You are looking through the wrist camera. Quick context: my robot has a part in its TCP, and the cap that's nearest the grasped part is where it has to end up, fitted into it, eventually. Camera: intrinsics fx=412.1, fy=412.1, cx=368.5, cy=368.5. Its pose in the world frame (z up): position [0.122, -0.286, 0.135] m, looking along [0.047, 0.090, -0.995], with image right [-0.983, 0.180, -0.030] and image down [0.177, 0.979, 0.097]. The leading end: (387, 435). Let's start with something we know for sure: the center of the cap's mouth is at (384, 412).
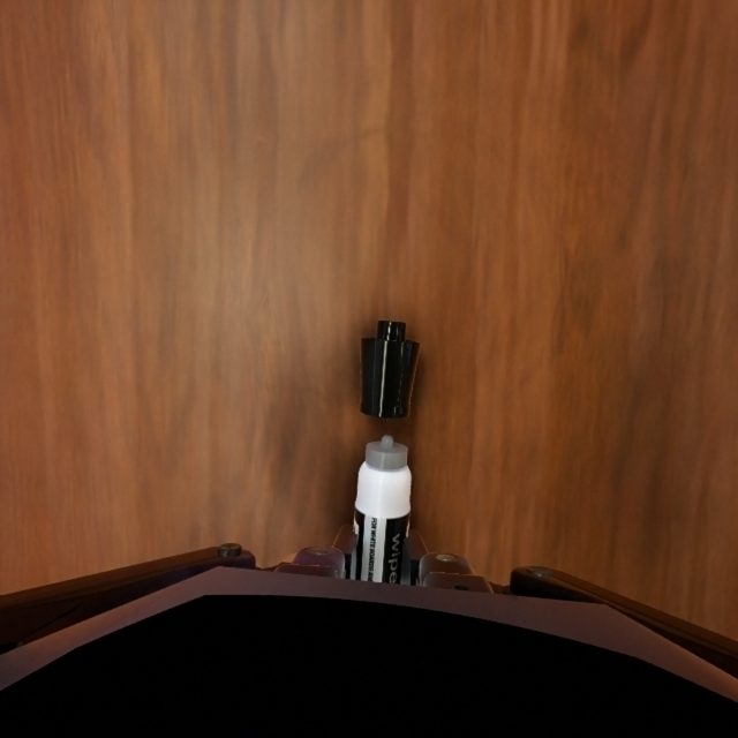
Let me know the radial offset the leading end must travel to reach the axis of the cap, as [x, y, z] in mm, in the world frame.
[1.7, -0.5, -0.4]
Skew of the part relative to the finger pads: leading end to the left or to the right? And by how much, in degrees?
Right, 1 deg
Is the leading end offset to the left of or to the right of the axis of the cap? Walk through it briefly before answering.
Leading end at (387, 435), cap at (384, 412)
Gap along the axis ≈ 6.9 mm
Pushed straight in, it lands at (389, 413)
Its miss has a component of 5.7 px to the right
Scale that way ≈ 3.22 px/mm
Offset = 5.7 / 3.22 = 1.8 mm
=> Right
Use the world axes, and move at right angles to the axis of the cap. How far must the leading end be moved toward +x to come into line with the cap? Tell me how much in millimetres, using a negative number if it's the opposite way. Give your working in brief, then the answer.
Move to the right ≈ -1.8 mm, along [-0.97, 0.26, 0.03]
Move further from the camera ≈ 0.3 mm, along [-0.03, 0.00, -1.00]
x: -1.8 × -0.97 + 0.3 × -0.03 = 1.7 mm
=> 1.7
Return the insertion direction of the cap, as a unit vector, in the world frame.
[-0.26, -0.97, 0.00]
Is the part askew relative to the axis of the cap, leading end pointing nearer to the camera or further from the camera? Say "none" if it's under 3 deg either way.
none
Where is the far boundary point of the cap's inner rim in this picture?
(384, 408)
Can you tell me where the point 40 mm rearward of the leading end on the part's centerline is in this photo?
(379, 556)
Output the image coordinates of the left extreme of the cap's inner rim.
(361, 410)
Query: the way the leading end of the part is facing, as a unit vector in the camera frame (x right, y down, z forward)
[0.07, -0.99, -0.10]
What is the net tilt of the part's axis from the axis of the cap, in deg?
1 deg
